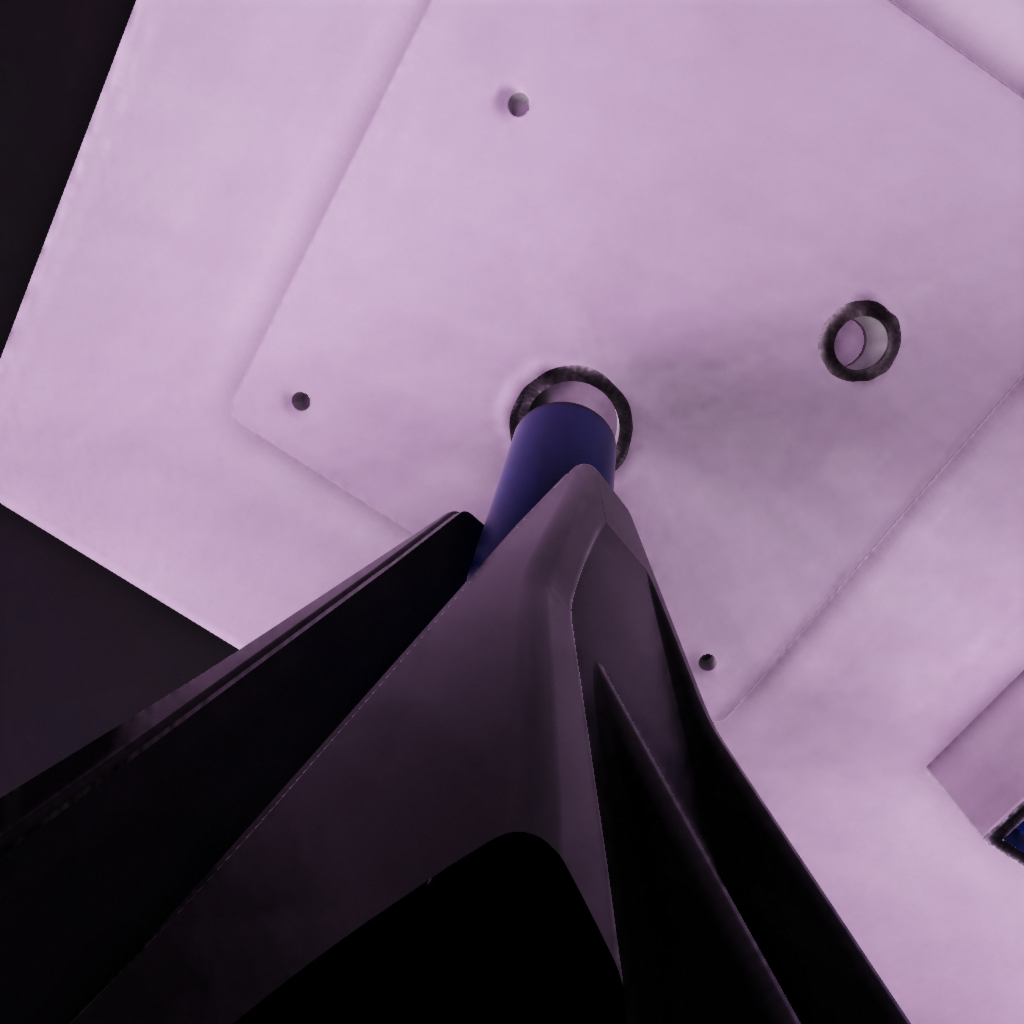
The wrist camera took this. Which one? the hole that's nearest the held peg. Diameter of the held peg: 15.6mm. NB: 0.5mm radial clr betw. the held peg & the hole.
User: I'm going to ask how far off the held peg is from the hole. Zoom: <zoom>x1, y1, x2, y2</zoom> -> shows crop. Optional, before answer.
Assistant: <zoom>460, 310, 680, 530</zoom>
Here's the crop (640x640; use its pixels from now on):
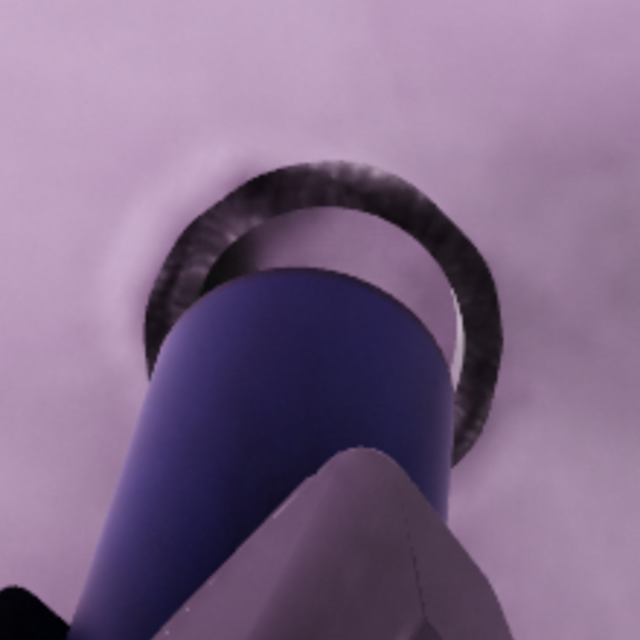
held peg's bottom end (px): (302, 399)
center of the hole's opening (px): (323, 348)
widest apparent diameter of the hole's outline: 280 px
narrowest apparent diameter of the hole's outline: 272 px
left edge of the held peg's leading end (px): (153, 392)
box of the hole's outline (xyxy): [185, 207, 464, 485]
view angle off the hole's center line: 8°
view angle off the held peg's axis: 30°
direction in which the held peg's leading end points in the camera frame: [0.16, -0.58, 0.80]

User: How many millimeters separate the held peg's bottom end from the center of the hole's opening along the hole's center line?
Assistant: Can't tell exactly from nearly end-on: probably 13 to 26 mm. A side view would settle it.
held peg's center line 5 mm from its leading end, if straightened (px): (300, 416)
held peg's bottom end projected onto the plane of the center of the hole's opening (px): (309, 352)
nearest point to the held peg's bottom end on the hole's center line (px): (319, 395)

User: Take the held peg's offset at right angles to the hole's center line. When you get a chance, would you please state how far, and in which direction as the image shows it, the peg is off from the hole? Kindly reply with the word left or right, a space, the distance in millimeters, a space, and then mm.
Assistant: left 0.9 mm

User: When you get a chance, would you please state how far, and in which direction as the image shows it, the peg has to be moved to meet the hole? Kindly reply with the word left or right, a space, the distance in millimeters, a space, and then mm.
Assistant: right 0.9 mm

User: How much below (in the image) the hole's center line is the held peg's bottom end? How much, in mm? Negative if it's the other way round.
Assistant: 0.2

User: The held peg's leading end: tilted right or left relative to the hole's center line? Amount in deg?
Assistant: right, 4°

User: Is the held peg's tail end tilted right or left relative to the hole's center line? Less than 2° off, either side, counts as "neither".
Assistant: left

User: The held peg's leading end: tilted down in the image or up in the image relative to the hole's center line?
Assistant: up

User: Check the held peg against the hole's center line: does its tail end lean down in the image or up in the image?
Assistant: down
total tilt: 21°
